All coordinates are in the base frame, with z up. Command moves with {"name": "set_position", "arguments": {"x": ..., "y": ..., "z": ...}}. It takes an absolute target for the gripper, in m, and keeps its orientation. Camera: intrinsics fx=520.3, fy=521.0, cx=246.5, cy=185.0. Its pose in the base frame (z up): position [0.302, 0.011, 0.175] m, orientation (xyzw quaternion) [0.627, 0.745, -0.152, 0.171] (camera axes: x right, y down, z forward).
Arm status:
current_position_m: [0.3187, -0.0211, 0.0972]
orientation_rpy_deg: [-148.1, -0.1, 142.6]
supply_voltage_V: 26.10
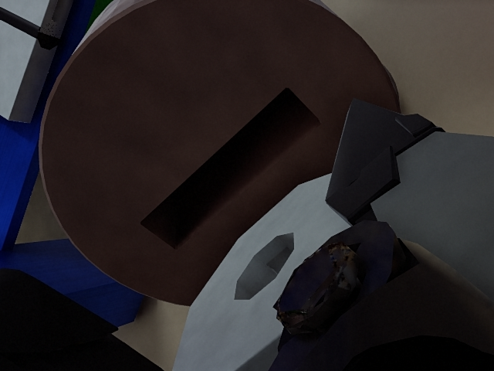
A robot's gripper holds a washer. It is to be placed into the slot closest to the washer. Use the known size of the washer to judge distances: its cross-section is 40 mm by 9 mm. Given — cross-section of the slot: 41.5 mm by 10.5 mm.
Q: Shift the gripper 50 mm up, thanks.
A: {"name": "set_position", "arguments": {"x": 0.3187, "y": -0.0211, "z": 0.1472}}
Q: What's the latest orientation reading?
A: [-148.1, -0.1, 142.6]
